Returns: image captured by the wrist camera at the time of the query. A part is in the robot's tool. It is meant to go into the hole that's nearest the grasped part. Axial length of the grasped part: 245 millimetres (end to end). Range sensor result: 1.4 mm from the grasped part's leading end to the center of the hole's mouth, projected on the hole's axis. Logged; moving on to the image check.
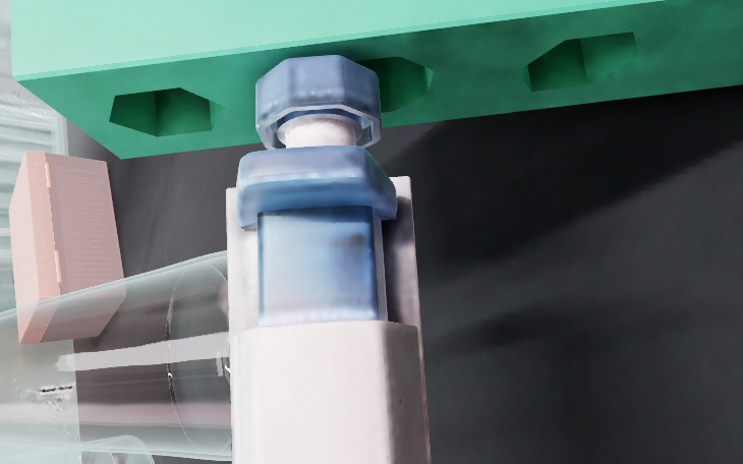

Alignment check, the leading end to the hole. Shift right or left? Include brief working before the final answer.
Leading end at (318, 87), hole at (370, 89)
Gap along the axis ≈ 1.4 mm
Pushed straight in, it lands at (317, 78)
Its miss has a component of 51.5 px left
Scale that way ≈ 6.59 px/mm
Offset = 51.5 / 6.59 = 7.8 mm
Final answer: right
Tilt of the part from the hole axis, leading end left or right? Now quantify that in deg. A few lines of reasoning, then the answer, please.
Leading end at (318, 87)
50 mm back along its center line: (334, 442)
If it were straight, that would be at (356, 437)
The difference has a component of 20.3 px left
At about 7.6 px/mm, that's 20.3 / 7.6 = 2.7 mm
Its back end leans asin(2.7 / 50) = 3° that way, so its leading end points right
Final answer: 3° right
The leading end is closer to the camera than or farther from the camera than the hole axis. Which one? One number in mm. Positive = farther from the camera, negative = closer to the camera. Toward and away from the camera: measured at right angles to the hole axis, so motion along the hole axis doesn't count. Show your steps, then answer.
Leading end at (318, 87), hole at (370, 89)
Gap along the axis ≈ 1.4 mm
Pushed straight in, it lands at (317, 78)
Its miss has a component of 17.9 px closer to the camera
Scale that way ≈ 3.02 px/mm
Offset = 17.9 / 3.02 = 5.9 mm
Final answer: -5.9
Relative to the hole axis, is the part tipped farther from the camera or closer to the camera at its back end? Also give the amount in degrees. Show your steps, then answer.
Leading end at (318, 87)
50 mm back along its center line: (334, 442)
If it were straight, that would be at (356, 437)
The difference has a component of 5.0 px closer to the camera
At about 1.36 px/mm, that's 5.0 / 1.36 = 3.7 mm
Its back end leans asin(3.7 / 50) = 4° that way, so its leading end points farther from the camera
Final answer: 4° closer
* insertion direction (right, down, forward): [-0.11, -0.99, 0.13]
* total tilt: 5°
